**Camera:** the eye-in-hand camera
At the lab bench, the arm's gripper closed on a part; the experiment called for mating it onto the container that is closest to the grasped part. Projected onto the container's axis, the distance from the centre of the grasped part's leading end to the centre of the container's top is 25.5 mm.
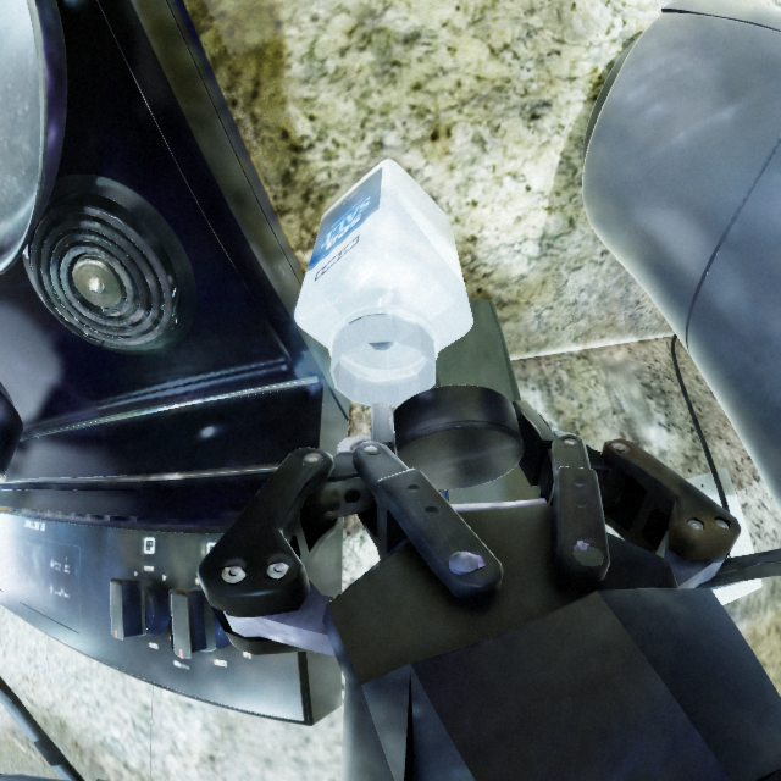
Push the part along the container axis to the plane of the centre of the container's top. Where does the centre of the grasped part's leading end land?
(447, 378)
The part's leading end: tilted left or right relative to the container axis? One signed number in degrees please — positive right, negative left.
0
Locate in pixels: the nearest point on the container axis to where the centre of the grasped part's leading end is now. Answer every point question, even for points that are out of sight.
(383, 423)
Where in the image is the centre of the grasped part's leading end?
(452, 424)
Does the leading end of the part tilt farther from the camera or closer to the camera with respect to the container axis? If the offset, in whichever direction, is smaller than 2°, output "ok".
ok
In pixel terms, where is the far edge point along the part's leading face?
(450, 454)
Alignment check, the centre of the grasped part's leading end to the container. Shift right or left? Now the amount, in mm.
29.4 mm left
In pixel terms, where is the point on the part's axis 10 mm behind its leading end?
(455, 444)
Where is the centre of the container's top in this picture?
(383, 377)
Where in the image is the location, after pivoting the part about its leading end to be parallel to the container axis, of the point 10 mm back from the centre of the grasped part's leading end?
(455, 444)
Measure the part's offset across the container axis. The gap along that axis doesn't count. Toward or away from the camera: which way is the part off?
Away from the camera
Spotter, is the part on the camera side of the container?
No
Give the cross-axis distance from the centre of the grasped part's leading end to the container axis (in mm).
29.6
